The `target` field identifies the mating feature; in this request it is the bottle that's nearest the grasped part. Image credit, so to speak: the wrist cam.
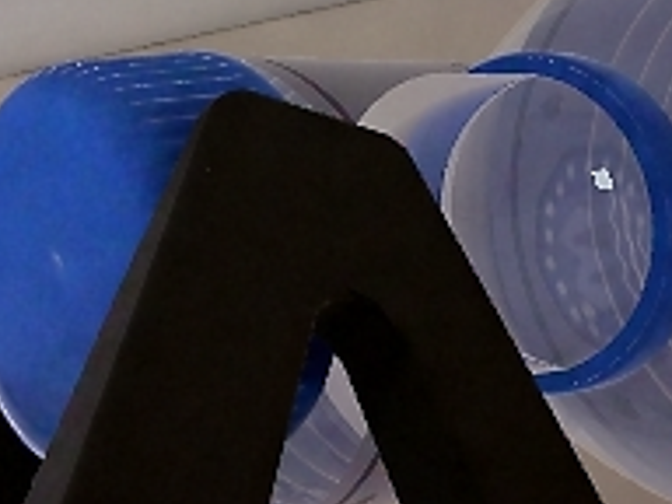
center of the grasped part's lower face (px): (210, 254)
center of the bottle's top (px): (444, 228)
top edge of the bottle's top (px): (429, 72)
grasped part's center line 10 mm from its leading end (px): (93, 268)
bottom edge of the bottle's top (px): (460, 388)
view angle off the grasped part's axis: 54°
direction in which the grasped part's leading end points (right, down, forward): [0.81, -0.02, 0.58]
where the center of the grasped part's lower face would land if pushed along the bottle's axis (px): (429, 236)
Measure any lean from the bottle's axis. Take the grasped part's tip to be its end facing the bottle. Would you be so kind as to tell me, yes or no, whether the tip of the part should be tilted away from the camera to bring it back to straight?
Yes
